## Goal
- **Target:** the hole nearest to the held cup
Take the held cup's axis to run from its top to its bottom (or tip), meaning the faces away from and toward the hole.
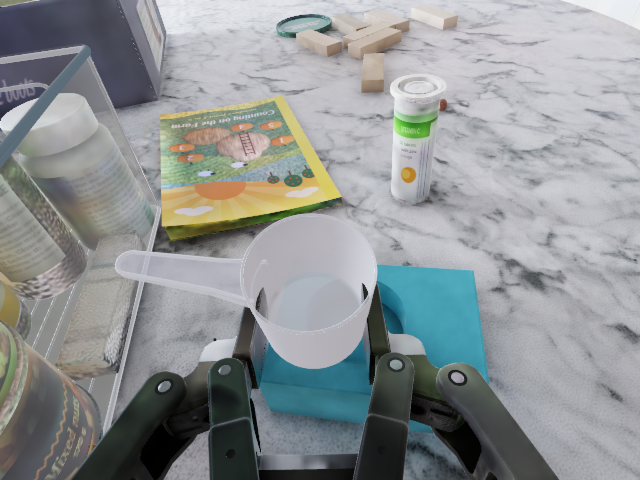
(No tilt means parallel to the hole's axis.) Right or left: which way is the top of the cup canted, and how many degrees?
Right, 2.0 degrees
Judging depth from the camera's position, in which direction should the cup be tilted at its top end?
Away from the camera's position
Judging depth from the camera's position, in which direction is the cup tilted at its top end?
Toward the camera's position
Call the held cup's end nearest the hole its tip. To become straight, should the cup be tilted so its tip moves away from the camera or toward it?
It should be tilted so its tip moves toward the camera.
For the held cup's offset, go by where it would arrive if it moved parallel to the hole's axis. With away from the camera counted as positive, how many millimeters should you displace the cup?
10 mm
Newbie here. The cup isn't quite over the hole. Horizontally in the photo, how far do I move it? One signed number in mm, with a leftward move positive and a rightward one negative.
-18 mm
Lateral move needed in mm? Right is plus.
18 mm
